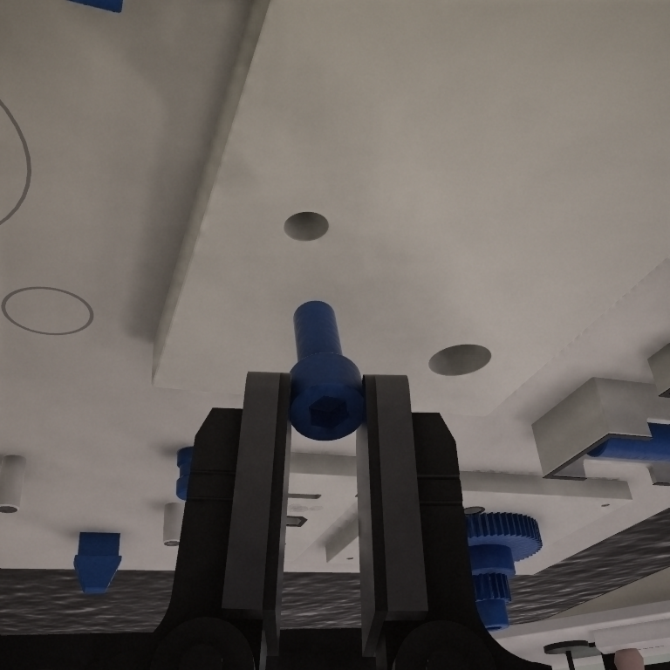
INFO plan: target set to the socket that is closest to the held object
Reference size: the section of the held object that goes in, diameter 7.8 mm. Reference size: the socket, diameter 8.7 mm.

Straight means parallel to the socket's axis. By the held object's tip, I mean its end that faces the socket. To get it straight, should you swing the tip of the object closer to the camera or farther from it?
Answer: closer
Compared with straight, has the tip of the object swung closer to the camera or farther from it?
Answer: farther
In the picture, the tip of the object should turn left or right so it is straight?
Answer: right
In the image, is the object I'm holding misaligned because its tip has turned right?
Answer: No
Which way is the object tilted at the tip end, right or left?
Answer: Left
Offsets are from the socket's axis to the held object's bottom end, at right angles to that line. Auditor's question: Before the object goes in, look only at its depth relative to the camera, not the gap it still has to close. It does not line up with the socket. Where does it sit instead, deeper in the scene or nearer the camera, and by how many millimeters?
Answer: Nearer the camera, 1.7 mm
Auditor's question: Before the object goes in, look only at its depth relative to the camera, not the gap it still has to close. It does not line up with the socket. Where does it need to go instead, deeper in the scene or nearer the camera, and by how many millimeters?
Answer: Deeper in the scene, 1.7 mm
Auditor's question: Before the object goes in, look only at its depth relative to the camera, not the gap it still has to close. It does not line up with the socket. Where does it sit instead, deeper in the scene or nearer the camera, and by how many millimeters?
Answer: Nearer the camera, 1.7 mm
